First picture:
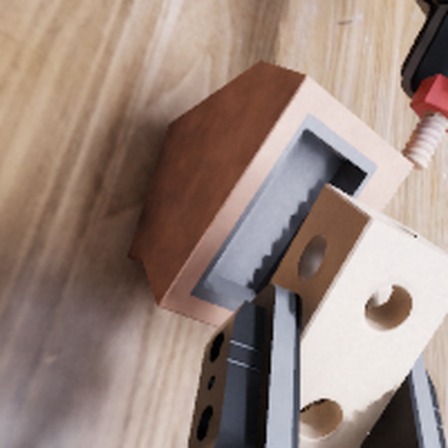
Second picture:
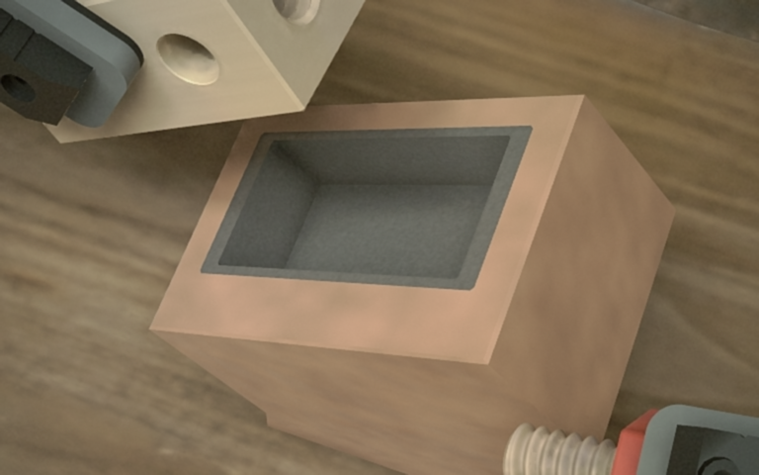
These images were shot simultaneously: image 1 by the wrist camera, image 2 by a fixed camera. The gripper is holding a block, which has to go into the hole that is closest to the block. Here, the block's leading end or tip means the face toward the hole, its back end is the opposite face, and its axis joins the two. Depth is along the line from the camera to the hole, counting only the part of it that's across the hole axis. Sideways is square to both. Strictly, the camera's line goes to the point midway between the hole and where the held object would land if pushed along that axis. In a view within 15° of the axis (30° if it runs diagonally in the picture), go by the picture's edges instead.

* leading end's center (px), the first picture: [313, 303]
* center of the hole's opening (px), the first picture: [287, 228]
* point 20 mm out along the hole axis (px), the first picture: [312, 253]
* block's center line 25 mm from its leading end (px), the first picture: [345, 354]
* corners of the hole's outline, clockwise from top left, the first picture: [305, 126], [368, 173], [271, 314], [201, 286]
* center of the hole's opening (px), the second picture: [356, 203]
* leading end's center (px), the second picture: [209, 72]
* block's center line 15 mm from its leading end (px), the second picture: [163, 11]
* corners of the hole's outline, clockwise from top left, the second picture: [272, 140], [511, 135], [457, 279], [216, 265]
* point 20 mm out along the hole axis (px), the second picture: [297, 147]
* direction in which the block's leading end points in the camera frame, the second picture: [0.49, 0.65, 0.58]
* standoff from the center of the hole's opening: 39.1 mm
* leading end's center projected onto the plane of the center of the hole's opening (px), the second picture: [331, 185]
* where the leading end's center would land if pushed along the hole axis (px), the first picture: [264, 244]
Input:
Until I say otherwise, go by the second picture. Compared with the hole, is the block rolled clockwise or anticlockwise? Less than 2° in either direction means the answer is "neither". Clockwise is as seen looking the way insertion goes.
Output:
anticlockwise
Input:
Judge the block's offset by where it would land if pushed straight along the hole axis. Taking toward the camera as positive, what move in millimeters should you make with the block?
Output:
9.6 mm
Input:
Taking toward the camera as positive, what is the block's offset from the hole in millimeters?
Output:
-9.6 mm
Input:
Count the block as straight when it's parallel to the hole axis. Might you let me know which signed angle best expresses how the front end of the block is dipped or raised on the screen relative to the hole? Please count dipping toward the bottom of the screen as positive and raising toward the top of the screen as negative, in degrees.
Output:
+9°
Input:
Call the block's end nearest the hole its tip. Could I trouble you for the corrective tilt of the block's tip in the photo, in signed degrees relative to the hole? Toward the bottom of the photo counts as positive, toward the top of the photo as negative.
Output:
-9°
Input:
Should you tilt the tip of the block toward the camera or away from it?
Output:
away
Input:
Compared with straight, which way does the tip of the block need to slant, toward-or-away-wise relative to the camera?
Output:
Away from the camera
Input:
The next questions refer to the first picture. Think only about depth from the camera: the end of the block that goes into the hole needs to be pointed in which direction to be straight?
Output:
Toward the camera
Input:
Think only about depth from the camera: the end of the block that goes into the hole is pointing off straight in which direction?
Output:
Away from the camera
